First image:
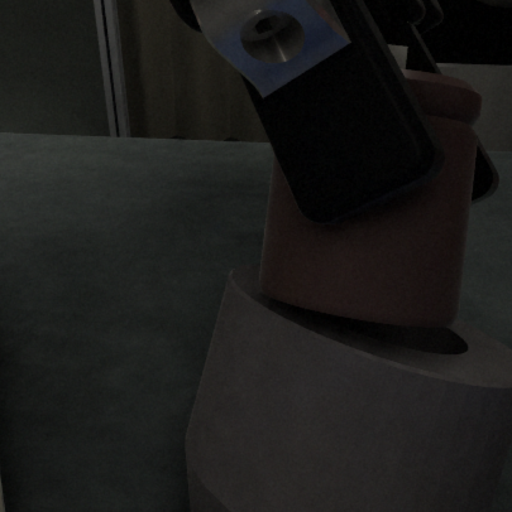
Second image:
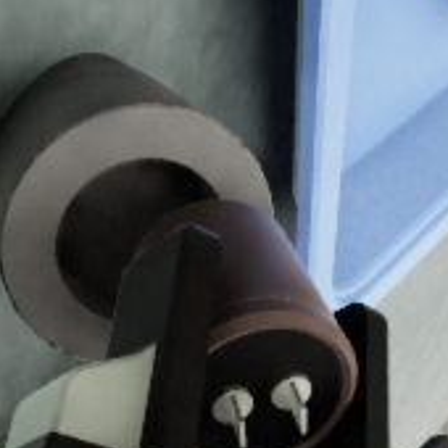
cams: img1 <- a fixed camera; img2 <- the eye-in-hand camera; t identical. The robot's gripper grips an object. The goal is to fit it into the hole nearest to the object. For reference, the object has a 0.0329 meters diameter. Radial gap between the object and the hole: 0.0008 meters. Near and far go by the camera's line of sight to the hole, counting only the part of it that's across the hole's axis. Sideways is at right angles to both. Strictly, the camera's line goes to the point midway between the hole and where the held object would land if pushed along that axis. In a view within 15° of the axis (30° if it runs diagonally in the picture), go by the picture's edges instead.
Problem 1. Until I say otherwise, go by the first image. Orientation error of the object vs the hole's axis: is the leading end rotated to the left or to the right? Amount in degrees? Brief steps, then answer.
Leading end at (353, 304)
10 mm back along its center line: (359, 247)
If it were straight, that would be at (369, 250)
The difference has a component of 9.6 px to the left
At about 6.16 px/mm, that's 9.6 / 6.16 = 1.6 mm
Its rear end leans asin(1.6 / 10) = 9° that way, so its leading end points to the right
Answer: Right, 9°
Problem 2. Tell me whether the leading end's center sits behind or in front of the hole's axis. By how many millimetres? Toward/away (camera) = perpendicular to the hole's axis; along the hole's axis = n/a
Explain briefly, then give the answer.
The first image: leading end at (353, 304), hole at (370, 313)
The second image: leading end at (210, 269), hole at (145, 243)
Let g be the gap along the axis, d the offset away from the first image's camera, and s the offset to the right in the first image
s ≈ -3.2 mm
In the first image it looks 0.5 mm out along the axis: 0.98 g + 0.22 d = 0.5
In the second image it looks 7.8 mm across the axis (right is positive): -0.75 d + 0.66 s = 7.8
Solving: g = 3.5 mm, d = -13.2 mm
Answer: In front, 13.2 mm
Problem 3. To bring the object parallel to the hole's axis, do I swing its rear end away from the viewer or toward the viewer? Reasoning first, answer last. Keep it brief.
Leading end at (353, 304)
10 mm back along its center line: (359, 247)
If it were straight, that would be at (369, 250)
The difference has a component of 0.6 px away from the viewer
At about 0.82 px/mm, that's 0.6 / 0.82 = 0.7 mm
Its rear end leans asin(0.7 / 10) = 4° that way, so its leading end points toward the viewer
Answer: Toward
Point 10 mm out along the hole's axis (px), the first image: (385, 263)
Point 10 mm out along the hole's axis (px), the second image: (158, 263)
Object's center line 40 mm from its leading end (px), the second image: (264, 405)
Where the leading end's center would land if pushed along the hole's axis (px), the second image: (204, 263)
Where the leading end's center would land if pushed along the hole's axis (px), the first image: (347, 323)
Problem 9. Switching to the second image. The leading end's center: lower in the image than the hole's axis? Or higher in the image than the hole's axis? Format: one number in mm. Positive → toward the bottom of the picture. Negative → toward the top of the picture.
6.3
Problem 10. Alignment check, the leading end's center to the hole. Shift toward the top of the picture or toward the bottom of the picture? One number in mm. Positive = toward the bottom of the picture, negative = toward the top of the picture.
-6.3
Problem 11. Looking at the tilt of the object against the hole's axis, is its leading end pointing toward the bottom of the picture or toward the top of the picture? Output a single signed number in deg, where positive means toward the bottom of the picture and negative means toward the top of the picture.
-8
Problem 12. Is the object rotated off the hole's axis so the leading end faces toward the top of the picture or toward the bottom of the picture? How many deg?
Up, 8°
